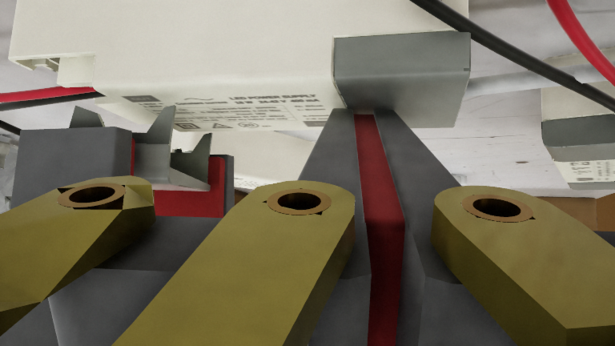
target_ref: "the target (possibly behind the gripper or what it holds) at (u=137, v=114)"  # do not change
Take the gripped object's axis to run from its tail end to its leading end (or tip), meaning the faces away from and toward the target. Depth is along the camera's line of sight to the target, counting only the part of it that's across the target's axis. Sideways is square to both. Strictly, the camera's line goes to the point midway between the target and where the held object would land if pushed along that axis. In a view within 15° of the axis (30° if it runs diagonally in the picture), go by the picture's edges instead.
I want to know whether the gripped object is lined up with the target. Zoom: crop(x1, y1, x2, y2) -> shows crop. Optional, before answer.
crop(20, 30, 230, 240)
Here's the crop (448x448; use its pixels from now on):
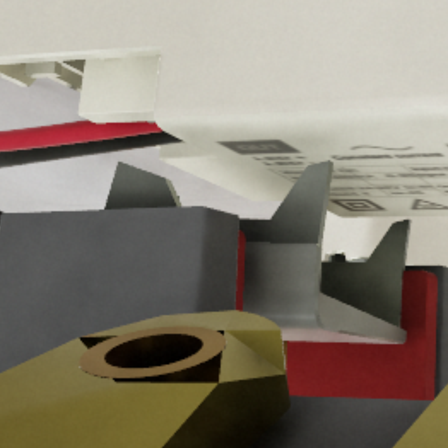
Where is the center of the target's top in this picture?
(250,181)
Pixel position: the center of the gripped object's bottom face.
(286,192)
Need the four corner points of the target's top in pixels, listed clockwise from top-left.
(154,159), (247,156), (335,200), (252,202)
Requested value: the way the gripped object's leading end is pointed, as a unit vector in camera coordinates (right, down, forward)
[0.03, -1.00, 0.08]
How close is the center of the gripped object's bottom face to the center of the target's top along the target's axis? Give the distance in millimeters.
4 mm
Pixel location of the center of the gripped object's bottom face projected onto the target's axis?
(247,208)
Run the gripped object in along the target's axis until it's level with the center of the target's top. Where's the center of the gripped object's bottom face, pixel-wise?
(289,163)
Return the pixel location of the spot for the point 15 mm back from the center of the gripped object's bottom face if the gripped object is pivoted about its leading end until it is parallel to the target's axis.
(274,316)
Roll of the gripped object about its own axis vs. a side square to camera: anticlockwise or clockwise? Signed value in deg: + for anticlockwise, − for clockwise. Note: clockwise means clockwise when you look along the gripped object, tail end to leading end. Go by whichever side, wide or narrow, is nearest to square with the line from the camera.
21
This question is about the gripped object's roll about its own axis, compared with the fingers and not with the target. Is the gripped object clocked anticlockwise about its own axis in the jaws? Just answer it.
No
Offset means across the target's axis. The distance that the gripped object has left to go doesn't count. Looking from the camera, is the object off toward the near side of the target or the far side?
Near side
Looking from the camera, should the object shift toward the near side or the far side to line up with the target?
Far side
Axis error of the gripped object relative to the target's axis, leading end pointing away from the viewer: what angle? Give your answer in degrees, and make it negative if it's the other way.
-3
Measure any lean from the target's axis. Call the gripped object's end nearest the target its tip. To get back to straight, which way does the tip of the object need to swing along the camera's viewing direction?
Away from the camera
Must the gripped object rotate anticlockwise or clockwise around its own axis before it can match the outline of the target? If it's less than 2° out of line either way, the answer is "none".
Anticlockwise
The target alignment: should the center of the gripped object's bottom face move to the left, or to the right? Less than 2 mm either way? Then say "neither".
Left
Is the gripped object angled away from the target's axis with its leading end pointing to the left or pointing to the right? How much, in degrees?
Left, 2°
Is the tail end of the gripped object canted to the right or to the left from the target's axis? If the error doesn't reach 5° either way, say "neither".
neither
